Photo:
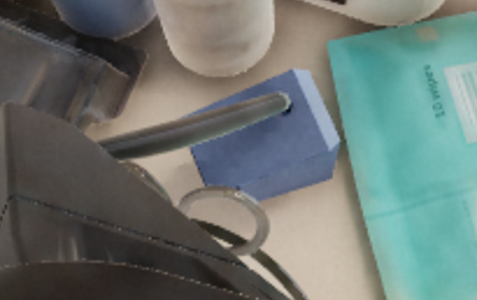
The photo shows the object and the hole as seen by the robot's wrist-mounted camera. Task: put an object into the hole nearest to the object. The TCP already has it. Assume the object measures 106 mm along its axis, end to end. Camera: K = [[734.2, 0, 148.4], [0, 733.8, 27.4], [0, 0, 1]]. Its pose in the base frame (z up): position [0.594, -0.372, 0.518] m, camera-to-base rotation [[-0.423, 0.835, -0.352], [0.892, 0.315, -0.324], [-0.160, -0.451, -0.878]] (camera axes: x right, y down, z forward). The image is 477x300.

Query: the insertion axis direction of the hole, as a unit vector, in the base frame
[-0.41, 0.00, -0.91]

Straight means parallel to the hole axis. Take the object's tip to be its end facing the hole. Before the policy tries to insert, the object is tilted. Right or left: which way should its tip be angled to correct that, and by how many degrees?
Left, 11 degrees

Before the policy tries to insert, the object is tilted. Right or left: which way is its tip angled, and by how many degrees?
Right, 11 degrees

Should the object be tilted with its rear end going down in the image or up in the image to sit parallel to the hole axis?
up

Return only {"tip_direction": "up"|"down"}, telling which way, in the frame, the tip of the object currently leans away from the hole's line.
{"tip_direction": "up"}

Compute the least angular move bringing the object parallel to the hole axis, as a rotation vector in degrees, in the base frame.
[-8, -8, 4]

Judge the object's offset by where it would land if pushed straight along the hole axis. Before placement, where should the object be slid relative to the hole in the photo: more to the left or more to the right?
It should be slid more to the left.

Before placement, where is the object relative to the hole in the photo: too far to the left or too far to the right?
It's too far to the right.

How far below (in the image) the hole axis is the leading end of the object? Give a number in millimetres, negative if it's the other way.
-1.0

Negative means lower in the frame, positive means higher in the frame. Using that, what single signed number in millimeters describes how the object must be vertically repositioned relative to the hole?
-1.0 mm

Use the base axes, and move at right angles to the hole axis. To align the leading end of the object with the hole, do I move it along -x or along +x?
+x

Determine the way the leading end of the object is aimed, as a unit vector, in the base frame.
[-0.52, 0.16, -0.84]

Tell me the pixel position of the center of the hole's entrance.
x=279, y=104

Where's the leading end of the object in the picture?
x=279, y=101

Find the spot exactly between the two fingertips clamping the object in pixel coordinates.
x=27, y=143

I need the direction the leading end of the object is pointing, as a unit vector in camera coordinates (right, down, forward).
[0.49, -0.01, 0.87]

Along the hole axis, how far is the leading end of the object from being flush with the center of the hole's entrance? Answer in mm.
Unclear when looking along the axis: about 0 to 14 mm. A look from the side would settle it.

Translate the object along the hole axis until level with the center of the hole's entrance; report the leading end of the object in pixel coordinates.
x=284, y=101

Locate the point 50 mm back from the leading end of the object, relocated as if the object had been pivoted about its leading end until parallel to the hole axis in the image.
x=238, y=108
